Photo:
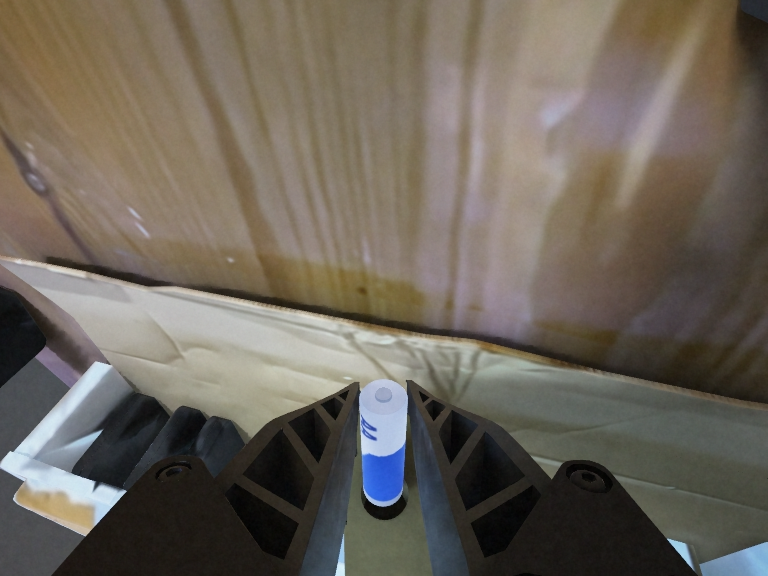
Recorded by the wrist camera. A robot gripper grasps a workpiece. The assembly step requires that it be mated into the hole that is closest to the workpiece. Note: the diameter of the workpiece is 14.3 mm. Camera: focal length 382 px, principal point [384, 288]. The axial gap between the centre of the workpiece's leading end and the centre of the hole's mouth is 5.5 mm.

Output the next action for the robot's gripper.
Swing the workpiece's tail end 11° toward the camera, pivoting on its leading end. Then slide it straight in.
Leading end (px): [383, 487]
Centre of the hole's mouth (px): [384, 493]
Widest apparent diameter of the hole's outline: 52 px
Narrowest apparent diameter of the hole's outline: 48 px
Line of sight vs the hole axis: 18°
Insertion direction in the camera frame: [0.02, 0.72, 0.70]
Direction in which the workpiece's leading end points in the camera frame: [0.00, 0.84, 0.55]
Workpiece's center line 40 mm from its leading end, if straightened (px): [380, 439]
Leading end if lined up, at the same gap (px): [384, 487]
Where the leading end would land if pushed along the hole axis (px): [383, 492]
